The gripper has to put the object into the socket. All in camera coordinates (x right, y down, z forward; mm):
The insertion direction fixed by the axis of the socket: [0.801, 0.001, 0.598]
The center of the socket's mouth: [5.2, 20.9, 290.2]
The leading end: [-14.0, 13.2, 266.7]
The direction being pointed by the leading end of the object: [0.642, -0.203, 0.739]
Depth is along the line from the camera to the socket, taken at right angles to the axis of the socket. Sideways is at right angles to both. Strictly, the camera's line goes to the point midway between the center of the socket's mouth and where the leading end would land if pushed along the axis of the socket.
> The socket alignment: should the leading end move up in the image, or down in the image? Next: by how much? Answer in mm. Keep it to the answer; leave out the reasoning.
7.1 mm down

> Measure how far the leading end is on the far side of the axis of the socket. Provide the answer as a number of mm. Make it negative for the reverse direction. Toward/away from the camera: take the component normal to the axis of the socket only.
-7.9

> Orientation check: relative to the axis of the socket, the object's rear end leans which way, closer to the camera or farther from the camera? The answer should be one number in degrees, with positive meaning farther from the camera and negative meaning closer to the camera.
-11

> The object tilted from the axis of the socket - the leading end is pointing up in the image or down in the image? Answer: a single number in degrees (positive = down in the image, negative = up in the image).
-13
